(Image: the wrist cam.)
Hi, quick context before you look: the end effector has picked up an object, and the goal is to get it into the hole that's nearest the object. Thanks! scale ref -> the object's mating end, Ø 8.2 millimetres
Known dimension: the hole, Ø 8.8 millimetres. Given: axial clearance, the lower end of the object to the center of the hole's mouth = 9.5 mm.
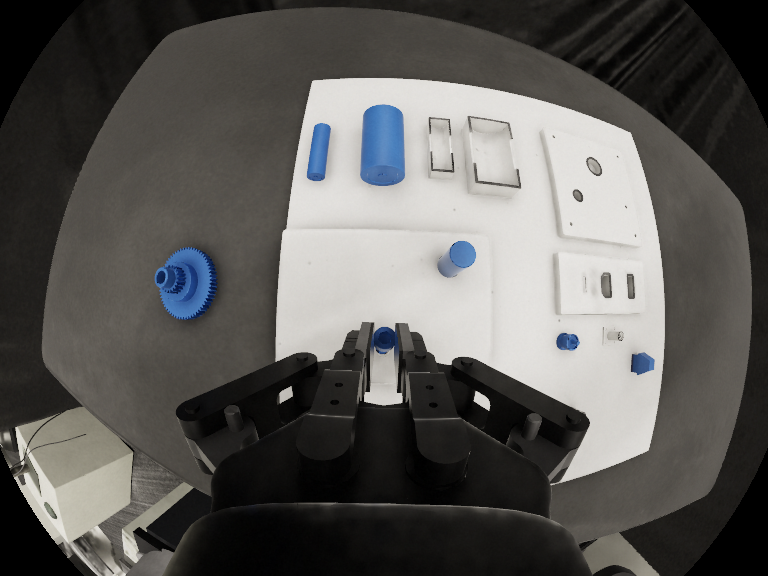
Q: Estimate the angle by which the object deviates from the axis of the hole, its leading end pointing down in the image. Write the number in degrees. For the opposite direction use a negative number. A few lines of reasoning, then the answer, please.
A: Leading end at (381, 348)
20 mm back along its center line: (384, 341)
If it were straight, that would be at (381, 351)
The difference has a component of 10.0 px up in the image
At about 1.75 px/mm, that's 10.0 / 1.75 = 5.7 mm
Its back end leans asin(5.7 / 20) = 17° that way, so its leading end points down in the image
=> 17
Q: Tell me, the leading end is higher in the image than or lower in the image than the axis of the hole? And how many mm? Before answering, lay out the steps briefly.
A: Leading end at (381, 348), hole at (383, 350)
Gap along the axis ≈ 9.5 mm
Pushed straight in, it lands at (382, 346)
Its miss has a component of 3.8 px up in the image
Scale that way ≈ 1.48 px/mm
Offset = 3.8 / 1.48 = 2.6 mm
=> higher, 2.6 mm
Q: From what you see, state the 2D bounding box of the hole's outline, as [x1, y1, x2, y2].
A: [376, 343, 389, 357]
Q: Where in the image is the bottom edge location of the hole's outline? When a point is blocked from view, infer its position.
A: (383, 357)
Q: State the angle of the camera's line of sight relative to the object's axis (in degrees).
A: 11°
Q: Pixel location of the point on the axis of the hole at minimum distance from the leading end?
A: (383, 352)
